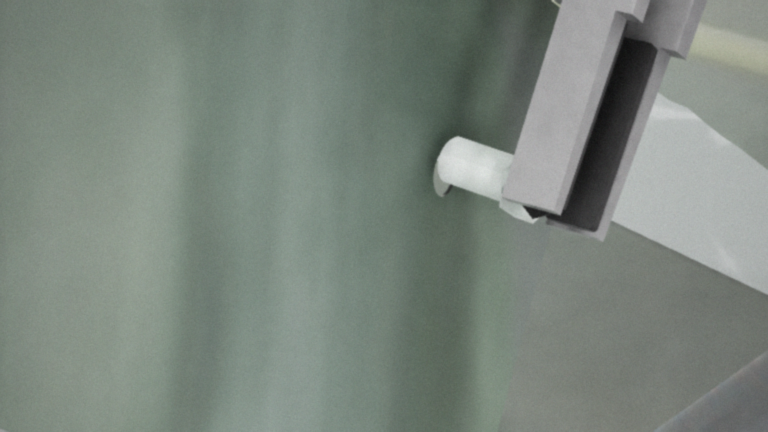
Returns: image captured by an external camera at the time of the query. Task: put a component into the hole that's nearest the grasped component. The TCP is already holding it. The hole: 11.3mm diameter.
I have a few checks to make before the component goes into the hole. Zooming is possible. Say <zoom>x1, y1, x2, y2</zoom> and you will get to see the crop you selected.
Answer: <zoom>390, 60, 540, 210</zoom>
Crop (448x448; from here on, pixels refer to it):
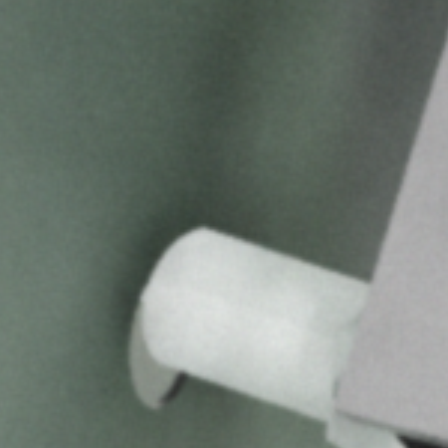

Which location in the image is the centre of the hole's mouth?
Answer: (164, 335)

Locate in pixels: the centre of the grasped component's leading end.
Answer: (178, 294)

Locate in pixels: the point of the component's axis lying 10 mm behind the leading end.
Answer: (286, 331)

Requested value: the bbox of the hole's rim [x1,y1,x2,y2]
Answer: [128, 264, 199, 407]

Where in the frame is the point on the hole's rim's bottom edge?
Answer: (152, 408)

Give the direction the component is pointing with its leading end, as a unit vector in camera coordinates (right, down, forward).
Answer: [-0.81, -0.30, 0.50]

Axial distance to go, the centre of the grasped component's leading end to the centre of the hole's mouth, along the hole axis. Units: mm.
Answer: 3.7 mm

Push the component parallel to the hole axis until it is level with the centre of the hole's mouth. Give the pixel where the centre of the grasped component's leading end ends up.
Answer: (136, 287)

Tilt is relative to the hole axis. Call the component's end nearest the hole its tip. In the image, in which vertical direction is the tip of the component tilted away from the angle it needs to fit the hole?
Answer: Up

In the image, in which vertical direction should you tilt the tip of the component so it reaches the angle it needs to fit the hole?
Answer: Down

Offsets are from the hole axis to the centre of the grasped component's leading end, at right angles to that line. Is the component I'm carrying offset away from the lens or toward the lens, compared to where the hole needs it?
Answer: It's offset toward the lens.

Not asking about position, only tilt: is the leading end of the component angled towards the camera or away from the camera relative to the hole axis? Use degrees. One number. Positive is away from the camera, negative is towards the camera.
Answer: +2
